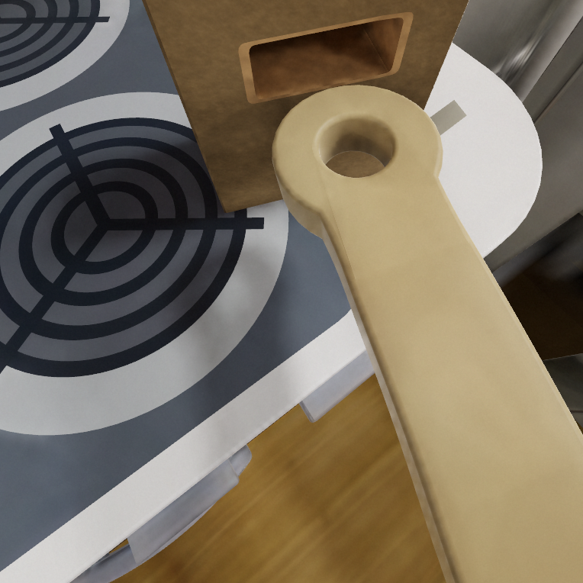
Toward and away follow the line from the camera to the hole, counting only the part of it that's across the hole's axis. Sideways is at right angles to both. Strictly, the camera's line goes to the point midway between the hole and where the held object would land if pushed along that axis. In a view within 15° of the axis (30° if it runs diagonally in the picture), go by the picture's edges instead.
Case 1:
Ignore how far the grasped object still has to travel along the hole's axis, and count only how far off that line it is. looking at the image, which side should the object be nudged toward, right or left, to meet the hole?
right
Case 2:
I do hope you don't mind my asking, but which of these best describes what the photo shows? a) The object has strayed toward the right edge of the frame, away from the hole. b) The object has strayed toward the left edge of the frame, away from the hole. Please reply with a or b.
b
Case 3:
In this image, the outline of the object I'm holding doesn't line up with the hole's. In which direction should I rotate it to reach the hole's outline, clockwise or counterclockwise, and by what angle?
Clockwise, 6°.
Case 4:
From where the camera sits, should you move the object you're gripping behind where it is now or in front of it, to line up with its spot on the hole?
In front
